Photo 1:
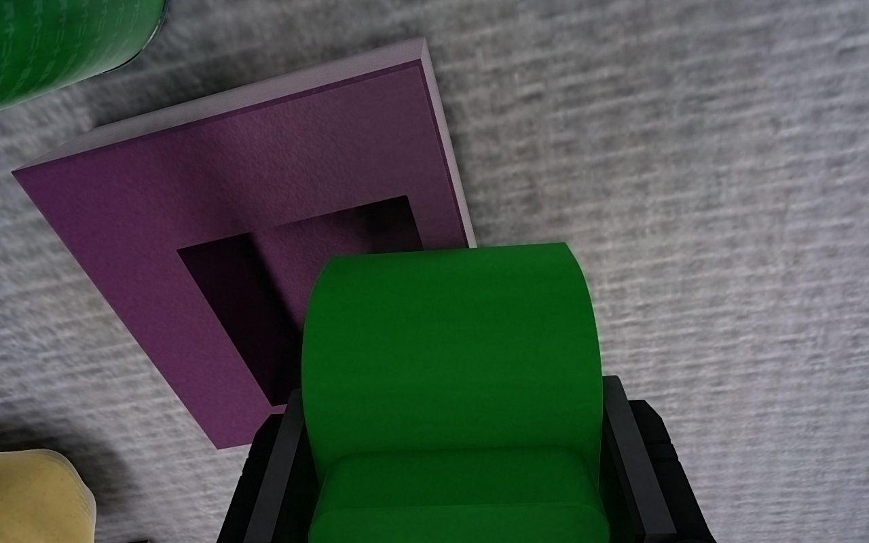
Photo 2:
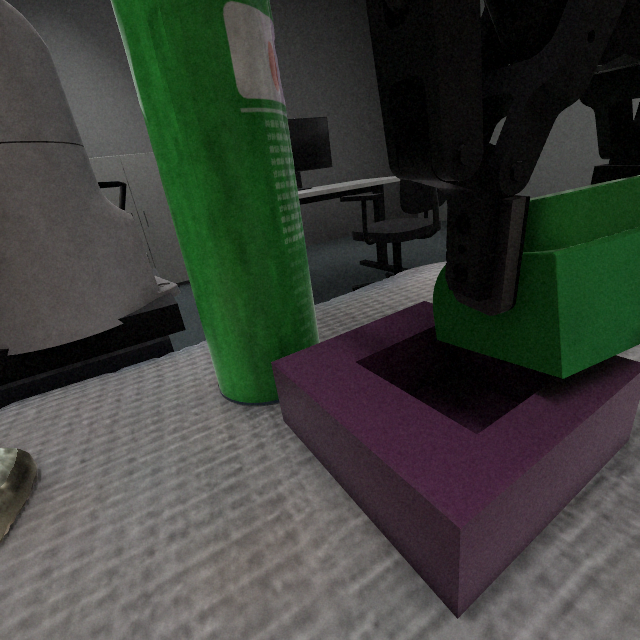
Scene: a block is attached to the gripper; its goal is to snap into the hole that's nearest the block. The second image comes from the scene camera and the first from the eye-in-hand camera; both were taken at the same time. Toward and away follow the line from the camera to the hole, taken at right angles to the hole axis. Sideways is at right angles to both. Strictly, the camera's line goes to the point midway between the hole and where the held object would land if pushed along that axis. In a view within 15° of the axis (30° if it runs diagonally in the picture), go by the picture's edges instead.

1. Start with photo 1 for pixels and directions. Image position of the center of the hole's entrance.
[330, 315]

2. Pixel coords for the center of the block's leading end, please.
[453, 347]

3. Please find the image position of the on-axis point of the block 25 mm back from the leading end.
[453, 404]

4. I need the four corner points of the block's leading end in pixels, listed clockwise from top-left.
[329, 256], [566, 242], [562, 427], [359, 435]

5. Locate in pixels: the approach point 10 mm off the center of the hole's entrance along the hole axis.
[323, 338]

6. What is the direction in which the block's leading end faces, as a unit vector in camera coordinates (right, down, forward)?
[0.03, -0.39, 0.92]

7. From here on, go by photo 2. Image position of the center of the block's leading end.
[544, 333]

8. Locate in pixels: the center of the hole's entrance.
[460, 360]

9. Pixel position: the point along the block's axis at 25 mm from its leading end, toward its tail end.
[540, 272]

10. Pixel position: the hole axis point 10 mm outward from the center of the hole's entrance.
[461, 338]

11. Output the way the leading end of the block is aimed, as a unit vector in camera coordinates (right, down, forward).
[0.21, 0.95, 0.23]

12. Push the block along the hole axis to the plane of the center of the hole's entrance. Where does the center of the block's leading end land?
[542, 346]

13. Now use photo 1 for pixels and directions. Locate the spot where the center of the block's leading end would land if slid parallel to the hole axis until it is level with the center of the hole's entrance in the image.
[453, 334]

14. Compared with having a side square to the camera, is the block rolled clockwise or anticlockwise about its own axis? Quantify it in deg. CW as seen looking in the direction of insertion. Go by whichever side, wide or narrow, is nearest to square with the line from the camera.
3.6° anticlockwise

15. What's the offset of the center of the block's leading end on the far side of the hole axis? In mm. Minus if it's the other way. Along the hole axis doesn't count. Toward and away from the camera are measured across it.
1.7

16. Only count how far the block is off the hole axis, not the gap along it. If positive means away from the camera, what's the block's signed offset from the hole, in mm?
+1.7 mm

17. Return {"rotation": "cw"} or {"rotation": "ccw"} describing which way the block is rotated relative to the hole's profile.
{"rotation": "cw"}

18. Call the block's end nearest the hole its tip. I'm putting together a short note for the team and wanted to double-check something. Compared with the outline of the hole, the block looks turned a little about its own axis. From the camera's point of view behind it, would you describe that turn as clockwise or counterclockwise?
Clockwise

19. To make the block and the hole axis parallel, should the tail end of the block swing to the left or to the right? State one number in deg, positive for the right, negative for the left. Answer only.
2.9

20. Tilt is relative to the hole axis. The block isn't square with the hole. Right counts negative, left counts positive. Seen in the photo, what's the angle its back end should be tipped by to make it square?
-2.9°

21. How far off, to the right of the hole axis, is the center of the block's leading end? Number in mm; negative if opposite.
35.2

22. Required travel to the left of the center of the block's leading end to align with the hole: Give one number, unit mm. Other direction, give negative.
35.2

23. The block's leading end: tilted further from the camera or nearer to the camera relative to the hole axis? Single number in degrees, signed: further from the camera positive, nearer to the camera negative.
9.6

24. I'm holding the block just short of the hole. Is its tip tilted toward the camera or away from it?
Away from the camera.
